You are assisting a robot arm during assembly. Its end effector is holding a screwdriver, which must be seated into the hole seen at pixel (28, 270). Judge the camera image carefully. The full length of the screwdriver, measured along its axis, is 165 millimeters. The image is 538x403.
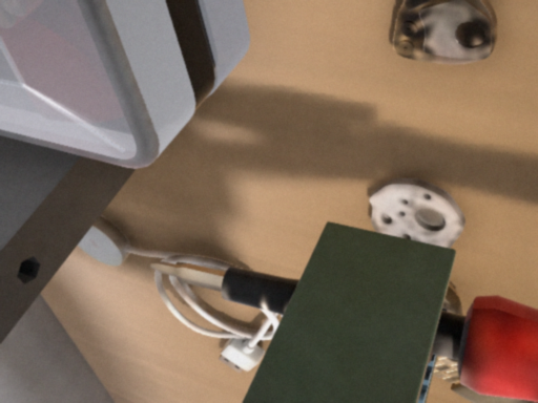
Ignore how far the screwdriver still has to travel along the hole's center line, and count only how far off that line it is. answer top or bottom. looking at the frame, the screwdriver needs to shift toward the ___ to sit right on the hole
bottom
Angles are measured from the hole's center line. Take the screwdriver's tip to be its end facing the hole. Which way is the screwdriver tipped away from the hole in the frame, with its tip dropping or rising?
dropping
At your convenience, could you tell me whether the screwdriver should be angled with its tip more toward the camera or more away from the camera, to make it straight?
Away
